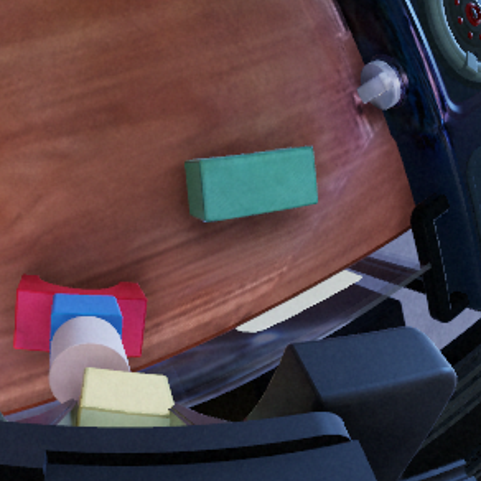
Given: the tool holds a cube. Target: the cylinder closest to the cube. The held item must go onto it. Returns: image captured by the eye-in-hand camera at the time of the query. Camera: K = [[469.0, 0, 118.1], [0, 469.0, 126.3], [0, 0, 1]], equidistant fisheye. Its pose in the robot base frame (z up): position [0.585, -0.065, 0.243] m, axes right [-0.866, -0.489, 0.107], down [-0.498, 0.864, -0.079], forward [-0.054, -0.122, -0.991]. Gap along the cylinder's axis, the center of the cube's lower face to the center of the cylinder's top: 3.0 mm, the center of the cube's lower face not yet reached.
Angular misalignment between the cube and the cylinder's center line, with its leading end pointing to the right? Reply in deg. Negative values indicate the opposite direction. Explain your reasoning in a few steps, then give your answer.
Leading end at [119, 407]
10 mm back along its center line: [120, 422]
If it were straight, that would be at [123, 422]
The difference has a component of 3.1 px to the left
At about 3.05 px/mm, that's 3.1 / 3.05 = 1.0 mm
Its tail end leans asin(1.0 / 10) = 6° that way, so its leading end points to the right
Answer: 6
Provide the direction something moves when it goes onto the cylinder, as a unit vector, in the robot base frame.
[0.00, 0.00, -1.00]
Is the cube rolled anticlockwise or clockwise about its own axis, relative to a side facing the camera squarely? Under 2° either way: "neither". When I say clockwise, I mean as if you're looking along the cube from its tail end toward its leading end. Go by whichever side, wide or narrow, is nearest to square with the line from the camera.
clockwise
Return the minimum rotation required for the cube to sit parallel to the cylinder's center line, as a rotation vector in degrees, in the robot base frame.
[3, -5, 0]
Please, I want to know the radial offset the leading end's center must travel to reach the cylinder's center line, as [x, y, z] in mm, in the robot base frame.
[13.9, -4.3, 0.0]
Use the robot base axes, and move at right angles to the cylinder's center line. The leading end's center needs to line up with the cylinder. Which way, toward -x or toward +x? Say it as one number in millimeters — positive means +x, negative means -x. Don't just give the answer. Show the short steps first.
Move to the right ≈ -8.3 mm, along [-0.79, -0.61, 0.00]
Move further from the camera ≈ -11.9 mm, along [-0.61, 0.79, 0.00]
x: -8.3 × -0.79 + -11.9 × -0.61 = 13.8 mm
Answer: 13.8
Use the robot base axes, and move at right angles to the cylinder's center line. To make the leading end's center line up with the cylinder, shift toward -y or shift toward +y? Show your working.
Move to the right ≈ -8.3 mm, along [-0.79, -0.61, 0.00]
Move further from the camera ≈ -11.9 mm, along [-0.61, 0.79, 0.00]
y: -8.3 × -0.61 + -11.9 × 0.79 = -4.3 mm
Answer: -y
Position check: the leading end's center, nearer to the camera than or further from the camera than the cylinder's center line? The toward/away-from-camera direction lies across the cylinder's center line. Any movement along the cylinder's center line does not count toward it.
further
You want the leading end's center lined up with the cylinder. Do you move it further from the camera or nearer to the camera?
nearer
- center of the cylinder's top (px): [90, 379]
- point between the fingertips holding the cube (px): [115, 409]
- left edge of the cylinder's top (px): [48, 385]
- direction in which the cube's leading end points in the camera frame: [0.00, 0.07, 1.00]
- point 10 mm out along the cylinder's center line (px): [91, 392]
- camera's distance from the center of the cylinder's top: 16.9 cm
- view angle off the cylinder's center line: 26°
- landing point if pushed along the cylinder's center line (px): [118, 404]
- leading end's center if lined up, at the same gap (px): [90, 383]
